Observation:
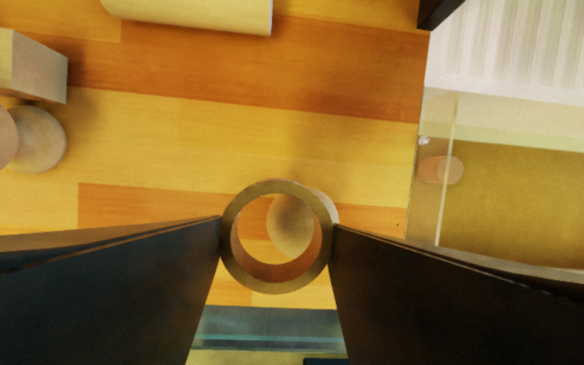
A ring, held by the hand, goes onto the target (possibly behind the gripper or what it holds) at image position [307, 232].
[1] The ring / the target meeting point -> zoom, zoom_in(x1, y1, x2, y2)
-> zoom_in(170, 130, 340, 300)
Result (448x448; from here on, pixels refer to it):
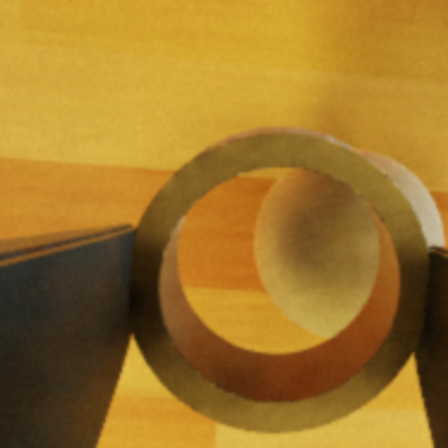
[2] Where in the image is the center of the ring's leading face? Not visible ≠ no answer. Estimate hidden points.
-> [279, 255]
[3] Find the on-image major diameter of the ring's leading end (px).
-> 261 px
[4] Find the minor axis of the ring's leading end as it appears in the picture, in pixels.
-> 252 px
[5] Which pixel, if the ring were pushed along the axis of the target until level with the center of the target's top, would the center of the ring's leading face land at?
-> [279, 234]
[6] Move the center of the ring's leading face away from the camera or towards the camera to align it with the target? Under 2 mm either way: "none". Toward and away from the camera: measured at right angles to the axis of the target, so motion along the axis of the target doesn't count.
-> Away
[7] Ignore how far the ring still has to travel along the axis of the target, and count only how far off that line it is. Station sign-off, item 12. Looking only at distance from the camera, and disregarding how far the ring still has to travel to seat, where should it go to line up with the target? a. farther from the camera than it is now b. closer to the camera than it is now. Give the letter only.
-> a
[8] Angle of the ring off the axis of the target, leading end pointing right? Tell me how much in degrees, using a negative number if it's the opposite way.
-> -0.8
